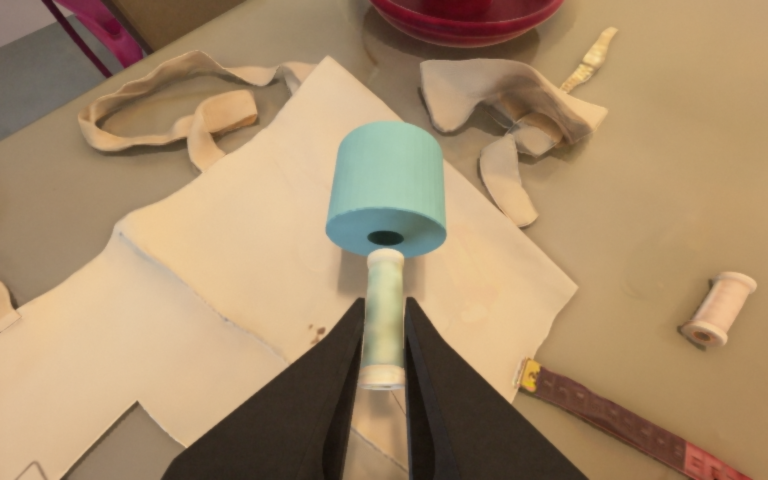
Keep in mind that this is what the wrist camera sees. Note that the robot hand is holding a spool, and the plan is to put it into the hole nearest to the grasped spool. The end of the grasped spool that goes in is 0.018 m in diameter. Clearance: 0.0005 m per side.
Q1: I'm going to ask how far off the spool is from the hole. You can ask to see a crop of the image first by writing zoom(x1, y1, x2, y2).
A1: zoom(240, 180, 470, 410)
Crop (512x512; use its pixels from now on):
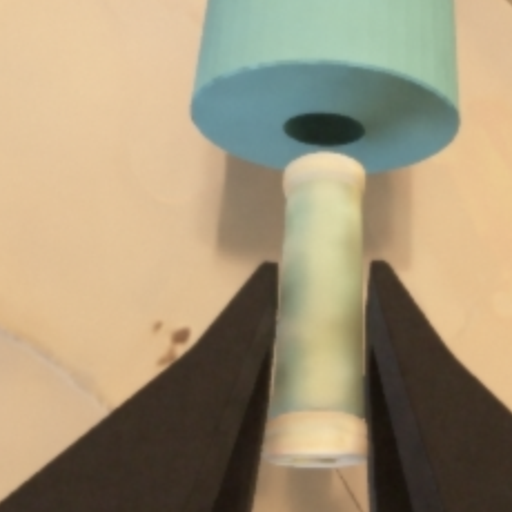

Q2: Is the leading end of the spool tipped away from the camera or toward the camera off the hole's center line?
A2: Away

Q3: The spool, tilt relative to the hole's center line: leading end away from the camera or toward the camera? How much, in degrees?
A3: Away, 11.7°

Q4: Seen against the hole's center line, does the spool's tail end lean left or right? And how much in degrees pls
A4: Right, 1.3°

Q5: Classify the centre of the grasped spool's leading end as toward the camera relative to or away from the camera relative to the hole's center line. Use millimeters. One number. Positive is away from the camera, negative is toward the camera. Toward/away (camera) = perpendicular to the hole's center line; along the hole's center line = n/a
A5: -0.3

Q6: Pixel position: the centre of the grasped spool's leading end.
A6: (324, 171)

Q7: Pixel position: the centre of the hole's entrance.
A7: (324, 130)

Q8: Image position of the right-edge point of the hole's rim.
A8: (365, 132)

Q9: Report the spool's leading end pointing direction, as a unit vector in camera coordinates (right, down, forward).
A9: [0.03, -0.81, 0.58]

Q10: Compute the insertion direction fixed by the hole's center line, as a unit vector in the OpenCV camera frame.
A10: [0.05, -0.91, 0.40]

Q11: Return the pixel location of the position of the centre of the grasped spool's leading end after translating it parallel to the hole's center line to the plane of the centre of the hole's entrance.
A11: (326, 130)
